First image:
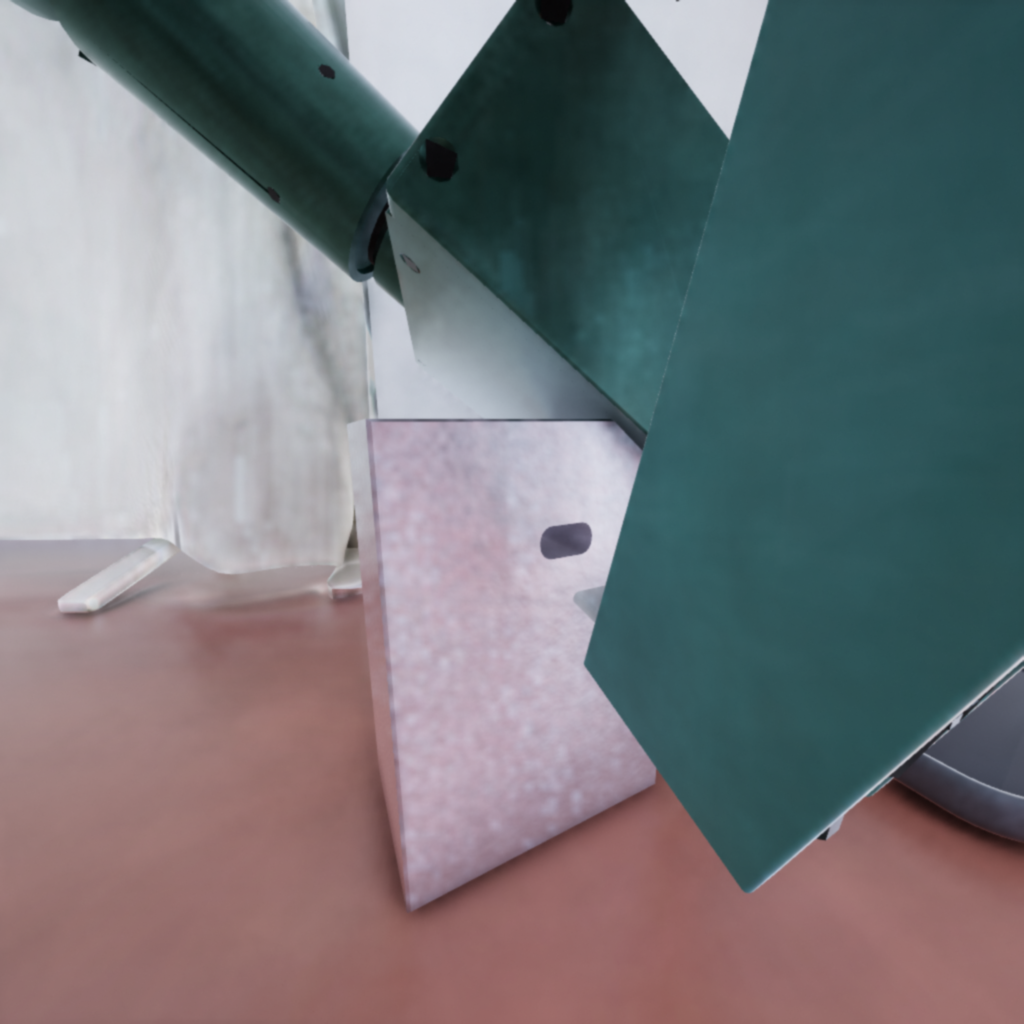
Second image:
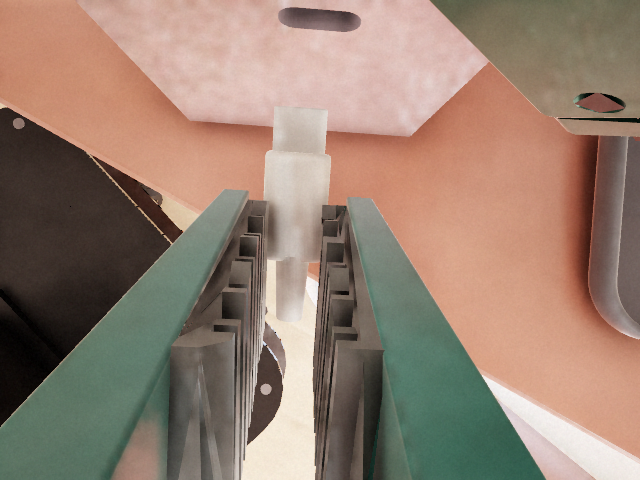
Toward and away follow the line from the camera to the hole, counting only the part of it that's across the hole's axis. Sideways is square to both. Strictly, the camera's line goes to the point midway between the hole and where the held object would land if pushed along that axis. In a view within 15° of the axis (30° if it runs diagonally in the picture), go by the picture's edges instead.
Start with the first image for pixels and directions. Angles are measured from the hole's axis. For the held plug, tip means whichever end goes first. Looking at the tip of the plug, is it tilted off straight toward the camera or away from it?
Toward

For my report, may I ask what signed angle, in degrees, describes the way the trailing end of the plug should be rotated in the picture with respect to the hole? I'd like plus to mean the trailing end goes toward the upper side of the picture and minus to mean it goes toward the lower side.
+10°

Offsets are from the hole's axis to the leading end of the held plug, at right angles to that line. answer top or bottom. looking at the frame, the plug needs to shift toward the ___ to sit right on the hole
top

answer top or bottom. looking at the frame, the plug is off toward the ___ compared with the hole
bottom
